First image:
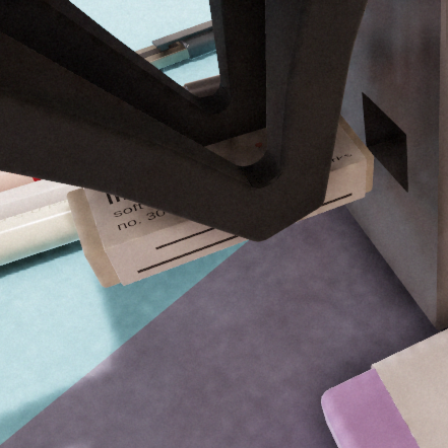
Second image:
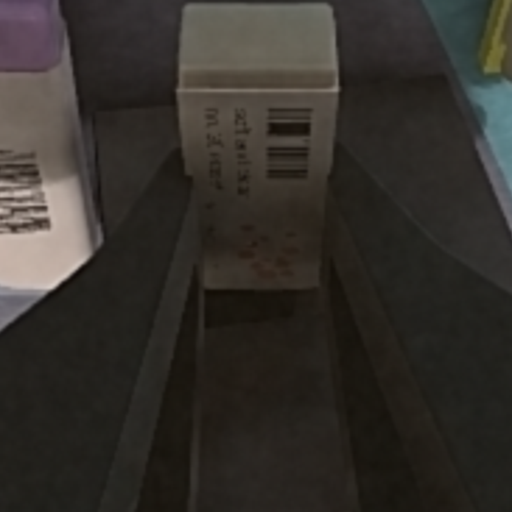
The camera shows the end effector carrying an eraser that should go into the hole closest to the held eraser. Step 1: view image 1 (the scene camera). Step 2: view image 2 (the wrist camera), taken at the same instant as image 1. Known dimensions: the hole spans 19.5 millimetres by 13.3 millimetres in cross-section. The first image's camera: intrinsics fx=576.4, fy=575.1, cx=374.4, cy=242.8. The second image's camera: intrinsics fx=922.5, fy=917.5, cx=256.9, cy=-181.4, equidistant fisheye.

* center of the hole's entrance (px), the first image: (384, 141)
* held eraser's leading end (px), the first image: (355, 149)
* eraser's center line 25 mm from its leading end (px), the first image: (233, 190)
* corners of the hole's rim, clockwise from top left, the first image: (361, 90), (406, 134), (408, 193), (366, 147)
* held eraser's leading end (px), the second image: (259, 262)
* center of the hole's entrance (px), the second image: (254, 282)
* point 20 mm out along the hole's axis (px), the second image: (262, 215)
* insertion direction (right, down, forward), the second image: [-0.05, 0.83, 0.56]
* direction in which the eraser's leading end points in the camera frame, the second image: [0.00, 0.81, 0.58]
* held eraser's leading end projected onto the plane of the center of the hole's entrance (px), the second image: (256, 281)
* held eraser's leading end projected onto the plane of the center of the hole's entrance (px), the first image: (383, 140)
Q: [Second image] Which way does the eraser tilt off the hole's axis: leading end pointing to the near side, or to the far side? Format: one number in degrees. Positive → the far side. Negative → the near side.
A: 2
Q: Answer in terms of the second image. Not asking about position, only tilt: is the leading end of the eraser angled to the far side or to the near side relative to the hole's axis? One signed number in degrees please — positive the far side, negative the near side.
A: 2
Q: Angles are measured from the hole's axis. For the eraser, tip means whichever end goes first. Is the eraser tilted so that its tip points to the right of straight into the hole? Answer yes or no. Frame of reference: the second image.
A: yes
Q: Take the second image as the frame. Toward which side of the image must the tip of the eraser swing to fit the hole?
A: Left
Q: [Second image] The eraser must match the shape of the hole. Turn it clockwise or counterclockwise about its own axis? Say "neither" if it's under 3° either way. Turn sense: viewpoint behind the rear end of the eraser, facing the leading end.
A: counterclockwise
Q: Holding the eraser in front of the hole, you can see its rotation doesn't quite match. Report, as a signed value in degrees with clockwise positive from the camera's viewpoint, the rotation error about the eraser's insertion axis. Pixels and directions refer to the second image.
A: +11 degrees
